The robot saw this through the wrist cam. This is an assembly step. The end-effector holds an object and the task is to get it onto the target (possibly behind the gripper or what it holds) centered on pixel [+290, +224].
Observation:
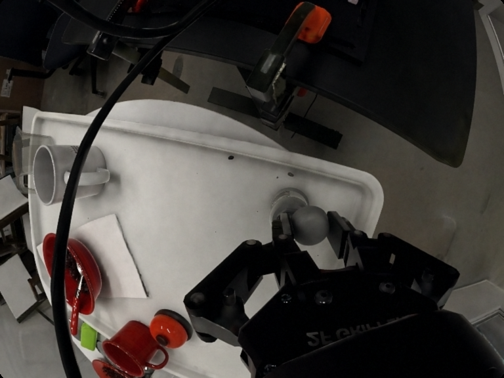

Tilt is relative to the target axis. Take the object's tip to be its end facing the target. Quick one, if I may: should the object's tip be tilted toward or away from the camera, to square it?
Away
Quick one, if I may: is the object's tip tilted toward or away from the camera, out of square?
Toward
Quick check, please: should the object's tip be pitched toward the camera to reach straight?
No
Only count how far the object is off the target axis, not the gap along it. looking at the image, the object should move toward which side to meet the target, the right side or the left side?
the left side
